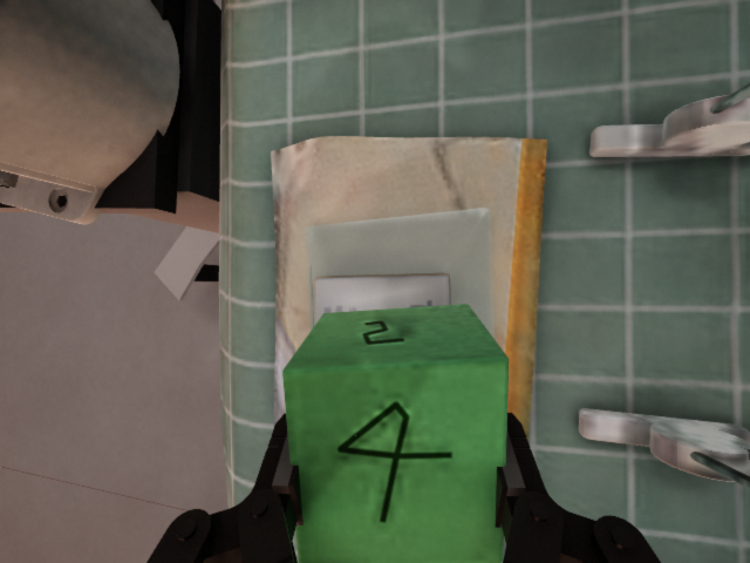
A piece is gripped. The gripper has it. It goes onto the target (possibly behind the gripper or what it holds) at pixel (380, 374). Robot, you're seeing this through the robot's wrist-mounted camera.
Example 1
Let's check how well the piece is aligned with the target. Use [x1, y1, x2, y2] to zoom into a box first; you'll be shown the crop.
[260, 193, 630, 563]
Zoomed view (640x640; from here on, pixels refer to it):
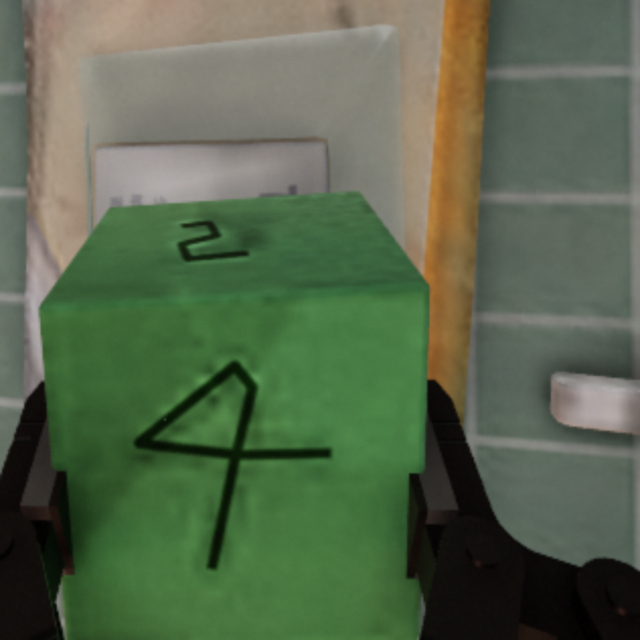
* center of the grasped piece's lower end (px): (235,324)
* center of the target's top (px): (208,312)
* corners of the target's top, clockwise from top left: (80,132), (338,122), (350,510), (88,488)
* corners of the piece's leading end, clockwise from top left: (105,196), (361,190), (358,446), (122,445)
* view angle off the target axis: 17.6°
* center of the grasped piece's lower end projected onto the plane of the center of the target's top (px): (243,311)
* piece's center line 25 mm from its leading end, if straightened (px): (218,351)

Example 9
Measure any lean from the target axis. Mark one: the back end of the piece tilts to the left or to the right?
right

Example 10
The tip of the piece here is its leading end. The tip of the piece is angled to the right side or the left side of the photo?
It is angled to the left side.

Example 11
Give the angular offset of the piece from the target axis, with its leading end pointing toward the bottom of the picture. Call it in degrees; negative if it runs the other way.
-11.3
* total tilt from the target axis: 14.4°
